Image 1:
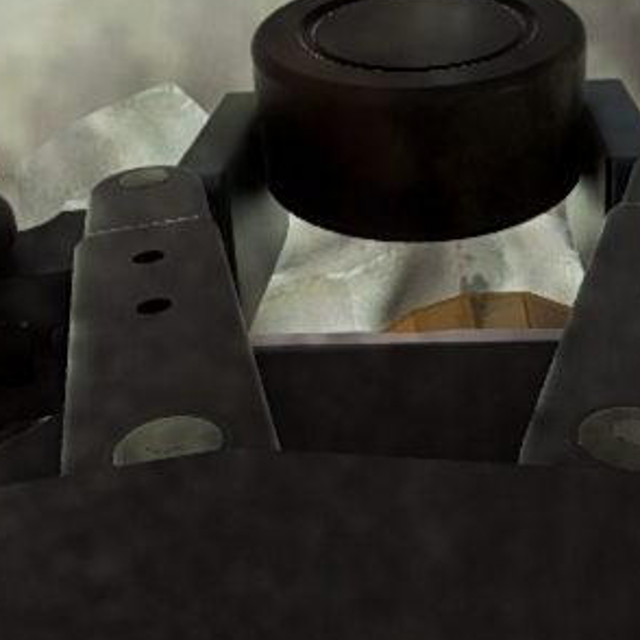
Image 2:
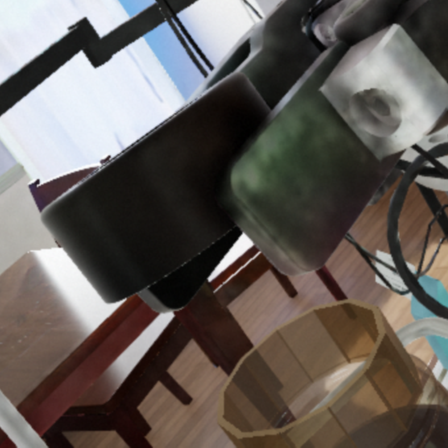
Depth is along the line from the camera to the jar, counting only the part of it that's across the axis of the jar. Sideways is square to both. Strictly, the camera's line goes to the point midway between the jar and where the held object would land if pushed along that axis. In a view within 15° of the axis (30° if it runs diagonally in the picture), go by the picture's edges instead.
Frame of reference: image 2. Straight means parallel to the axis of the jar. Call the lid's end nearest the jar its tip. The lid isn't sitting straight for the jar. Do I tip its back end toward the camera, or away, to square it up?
Toward
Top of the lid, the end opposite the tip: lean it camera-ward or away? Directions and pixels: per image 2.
Camera-ward
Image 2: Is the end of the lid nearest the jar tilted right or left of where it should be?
right
